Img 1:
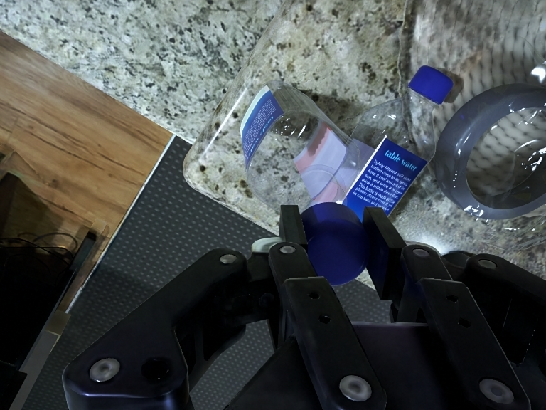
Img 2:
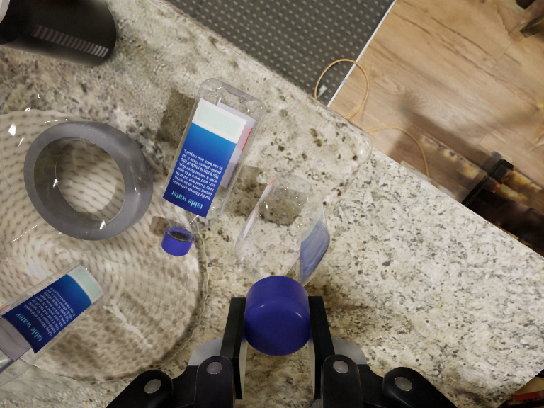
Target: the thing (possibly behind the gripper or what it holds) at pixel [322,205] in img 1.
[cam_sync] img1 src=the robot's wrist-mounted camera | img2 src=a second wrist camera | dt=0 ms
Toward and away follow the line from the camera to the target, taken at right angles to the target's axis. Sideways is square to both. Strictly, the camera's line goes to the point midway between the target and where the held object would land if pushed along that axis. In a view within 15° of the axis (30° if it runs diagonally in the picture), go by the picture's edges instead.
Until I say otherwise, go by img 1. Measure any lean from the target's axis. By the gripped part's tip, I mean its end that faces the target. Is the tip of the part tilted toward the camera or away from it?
away
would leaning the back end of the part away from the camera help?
yes
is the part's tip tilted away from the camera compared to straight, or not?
yes
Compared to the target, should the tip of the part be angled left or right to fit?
Left.
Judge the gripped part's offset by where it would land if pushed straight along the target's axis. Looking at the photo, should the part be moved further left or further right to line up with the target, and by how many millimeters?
Further right, 4 mm
